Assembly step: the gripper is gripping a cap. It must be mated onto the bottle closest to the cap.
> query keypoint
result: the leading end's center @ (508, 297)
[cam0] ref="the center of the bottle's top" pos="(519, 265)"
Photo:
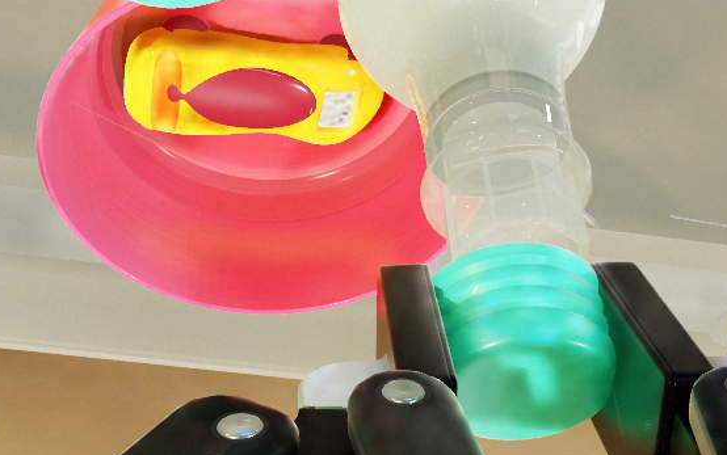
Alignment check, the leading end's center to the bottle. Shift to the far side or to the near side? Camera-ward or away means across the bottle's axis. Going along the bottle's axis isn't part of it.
near side

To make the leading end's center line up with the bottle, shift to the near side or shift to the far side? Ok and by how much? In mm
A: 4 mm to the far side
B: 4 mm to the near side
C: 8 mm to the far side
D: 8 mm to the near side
B

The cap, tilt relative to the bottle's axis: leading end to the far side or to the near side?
near side

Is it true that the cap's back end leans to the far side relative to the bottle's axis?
yes

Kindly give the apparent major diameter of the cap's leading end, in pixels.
184 px

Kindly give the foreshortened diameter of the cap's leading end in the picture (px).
110 px

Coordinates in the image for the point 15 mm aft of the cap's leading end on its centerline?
(522, 383)

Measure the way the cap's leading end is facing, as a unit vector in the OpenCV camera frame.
[-0.01, -0.78, 0.63]

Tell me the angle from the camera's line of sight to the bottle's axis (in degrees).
48°

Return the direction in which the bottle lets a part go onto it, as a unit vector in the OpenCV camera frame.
[0.01, -0.75, 0.66]

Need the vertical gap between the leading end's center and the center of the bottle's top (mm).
2 mm

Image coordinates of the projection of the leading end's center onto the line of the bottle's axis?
(521, 278)

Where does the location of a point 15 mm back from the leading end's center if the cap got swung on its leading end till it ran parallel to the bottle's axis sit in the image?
(521, 381)
